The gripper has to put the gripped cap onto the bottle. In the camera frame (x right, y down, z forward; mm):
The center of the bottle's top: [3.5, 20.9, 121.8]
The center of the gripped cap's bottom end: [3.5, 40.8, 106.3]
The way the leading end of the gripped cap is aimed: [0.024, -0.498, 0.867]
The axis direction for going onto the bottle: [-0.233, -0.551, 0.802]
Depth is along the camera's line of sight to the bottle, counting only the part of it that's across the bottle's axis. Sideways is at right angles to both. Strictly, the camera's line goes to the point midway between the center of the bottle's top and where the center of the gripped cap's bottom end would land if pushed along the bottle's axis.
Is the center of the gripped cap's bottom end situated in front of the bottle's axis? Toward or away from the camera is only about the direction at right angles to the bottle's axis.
No
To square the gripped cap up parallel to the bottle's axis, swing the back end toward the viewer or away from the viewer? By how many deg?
Away, 8.0°
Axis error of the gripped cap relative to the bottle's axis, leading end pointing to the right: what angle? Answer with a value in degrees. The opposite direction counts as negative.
+13.3
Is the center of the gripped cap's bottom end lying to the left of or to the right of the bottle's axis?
Left
